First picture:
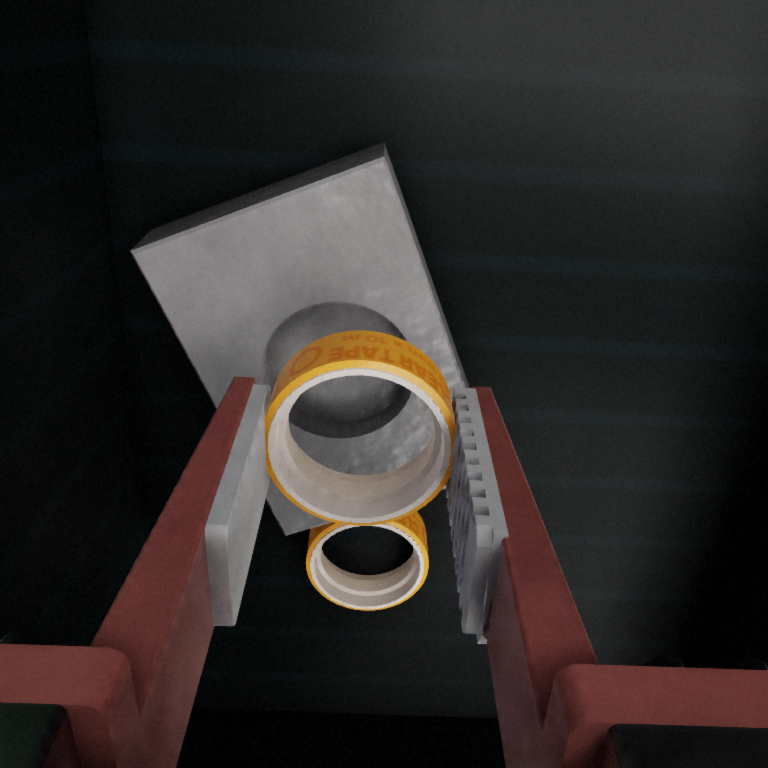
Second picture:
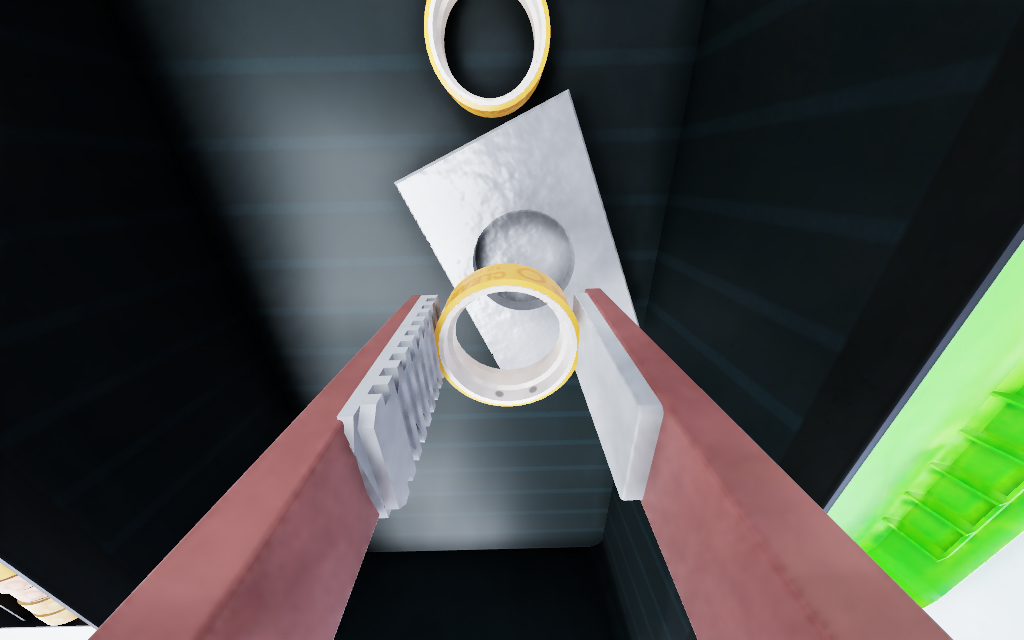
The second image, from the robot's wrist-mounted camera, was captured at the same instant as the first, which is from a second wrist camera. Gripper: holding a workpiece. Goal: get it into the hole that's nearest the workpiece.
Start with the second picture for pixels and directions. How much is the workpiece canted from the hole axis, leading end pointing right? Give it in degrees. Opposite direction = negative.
-0.4

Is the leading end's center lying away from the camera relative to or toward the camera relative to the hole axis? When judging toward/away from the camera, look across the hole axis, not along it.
away

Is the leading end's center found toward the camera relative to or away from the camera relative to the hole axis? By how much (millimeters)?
7.7 mm away
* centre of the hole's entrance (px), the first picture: [338, 373]
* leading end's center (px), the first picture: [361, 411]
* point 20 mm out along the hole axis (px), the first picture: [333, 417]
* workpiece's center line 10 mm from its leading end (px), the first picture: [360, 439]
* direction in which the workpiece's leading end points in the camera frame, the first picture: [0.00, -0.47, 0.88]
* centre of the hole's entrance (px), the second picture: [523, 263]
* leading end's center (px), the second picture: [507, 324]
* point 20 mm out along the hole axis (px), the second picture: [527, 282]
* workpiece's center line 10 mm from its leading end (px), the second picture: [507, 343]
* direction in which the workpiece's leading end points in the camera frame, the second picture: [-0.02, -0.44, 0.90]
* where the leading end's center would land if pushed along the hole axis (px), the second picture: [507, 286]
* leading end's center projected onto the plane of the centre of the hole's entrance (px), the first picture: [364, 343]
